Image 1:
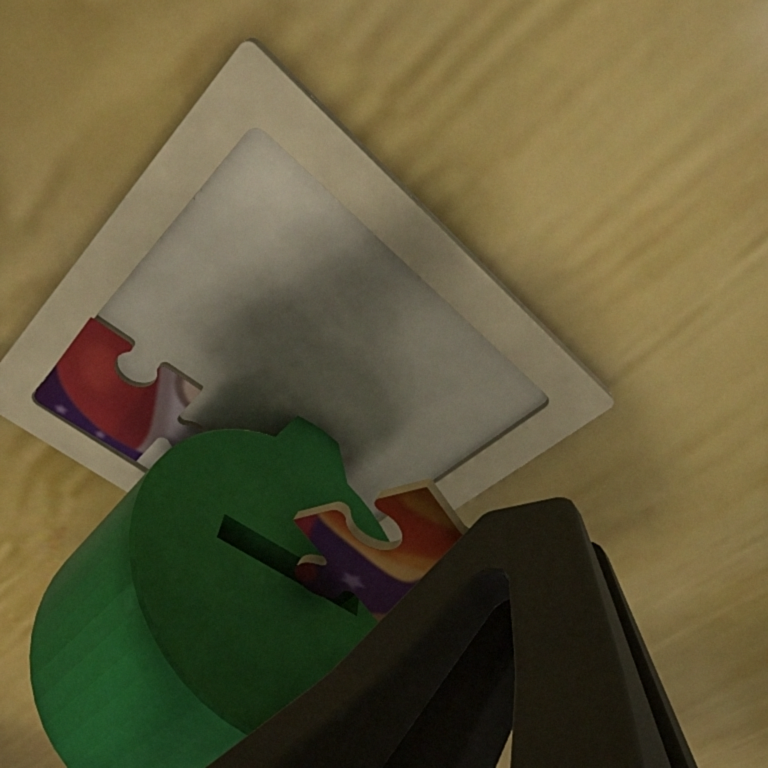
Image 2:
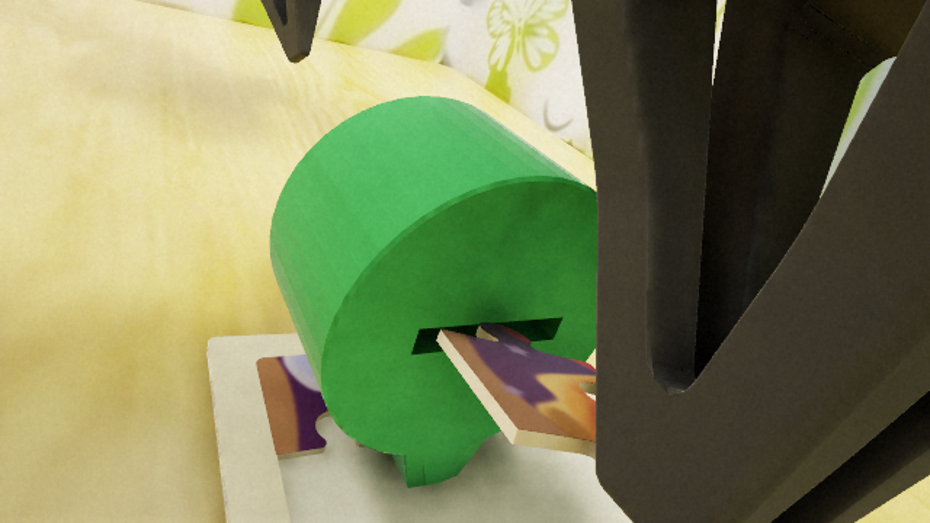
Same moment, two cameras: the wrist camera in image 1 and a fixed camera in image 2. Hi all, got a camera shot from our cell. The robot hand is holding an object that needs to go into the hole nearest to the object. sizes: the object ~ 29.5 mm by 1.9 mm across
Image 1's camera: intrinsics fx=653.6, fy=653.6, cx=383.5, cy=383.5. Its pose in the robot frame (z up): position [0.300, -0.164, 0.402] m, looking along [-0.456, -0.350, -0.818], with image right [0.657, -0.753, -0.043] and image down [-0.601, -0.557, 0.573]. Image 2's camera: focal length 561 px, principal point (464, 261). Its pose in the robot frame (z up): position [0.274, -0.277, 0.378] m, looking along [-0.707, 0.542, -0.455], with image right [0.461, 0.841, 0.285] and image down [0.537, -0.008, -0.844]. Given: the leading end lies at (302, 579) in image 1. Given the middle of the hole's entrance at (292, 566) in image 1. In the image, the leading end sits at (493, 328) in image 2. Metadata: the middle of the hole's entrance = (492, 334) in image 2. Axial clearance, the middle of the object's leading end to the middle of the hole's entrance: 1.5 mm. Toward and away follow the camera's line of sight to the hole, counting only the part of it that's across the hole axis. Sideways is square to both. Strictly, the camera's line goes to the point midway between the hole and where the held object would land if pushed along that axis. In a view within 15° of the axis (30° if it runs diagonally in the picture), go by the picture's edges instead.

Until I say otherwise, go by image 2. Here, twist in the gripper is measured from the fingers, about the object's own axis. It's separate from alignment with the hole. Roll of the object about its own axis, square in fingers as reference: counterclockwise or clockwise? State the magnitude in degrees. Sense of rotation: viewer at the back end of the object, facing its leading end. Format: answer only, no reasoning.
clockwise, 1 deg

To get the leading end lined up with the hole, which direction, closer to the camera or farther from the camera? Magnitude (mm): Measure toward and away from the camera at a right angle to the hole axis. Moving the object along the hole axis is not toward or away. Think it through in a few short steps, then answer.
Image 2: leading end at (493, 328), hole at (492, 334)
Image 1: leading end at (302, 579), hole at (292, 566)
Let g be the gap along the axis, d the offset away from image 2's camera, and s the offset to the right in image 2
s ≈ 0.8 mm
In image 2 it looks -0.9 mm out along the axis: 0.79 g + 0.61 d = -0.9
In image 1 it looks 3.1 mm across the axis (down is positive): -0.98 d - 0.2 s = 3.1
Solving: g = 1.4 mm, d = -3.3 mm
Final answer: farther, 3.3 mm

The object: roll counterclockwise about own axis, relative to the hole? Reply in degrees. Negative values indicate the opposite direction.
-11

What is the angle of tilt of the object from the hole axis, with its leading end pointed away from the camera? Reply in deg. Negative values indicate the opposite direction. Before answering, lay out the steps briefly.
If it were straight, the object would be seen about 52° from end-on
It's seen about 32° from end-on
Its back end leans 52 - 32 = 20° closer to the camera, so its leading end points farther from the camera
Final answer: +20

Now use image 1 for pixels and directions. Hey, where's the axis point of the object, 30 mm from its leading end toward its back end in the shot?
(428, 558)

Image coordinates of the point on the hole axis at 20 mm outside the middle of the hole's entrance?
(358, 514)

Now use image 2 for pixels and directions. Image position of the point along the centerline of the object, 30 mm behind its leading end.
(576, 411)

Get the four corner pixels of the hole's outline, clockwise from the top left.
(419, 329), (563, 317), (553, 339), (411, 355)

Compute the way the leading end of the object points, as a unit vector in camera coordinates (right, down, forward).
[-0.33, -0.27, 0.90]

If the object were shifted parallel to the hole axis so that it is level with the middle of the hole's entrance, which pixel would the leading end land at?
(489, 323)

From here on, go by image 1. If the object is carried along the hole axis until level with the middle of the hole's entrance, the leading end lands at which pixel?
(298, 583)

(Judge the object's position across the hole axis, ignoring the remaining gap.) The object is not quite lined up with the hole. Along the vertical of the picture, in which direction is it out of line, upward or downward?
Downward

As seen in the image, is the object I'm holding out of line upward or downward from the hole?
downward

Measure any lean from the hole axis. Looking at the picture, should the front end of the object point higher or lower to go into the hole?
lower

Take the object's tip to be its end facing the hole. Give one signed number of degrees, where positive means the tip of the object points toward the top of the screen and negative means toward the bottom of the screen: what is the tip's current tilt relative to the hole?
19
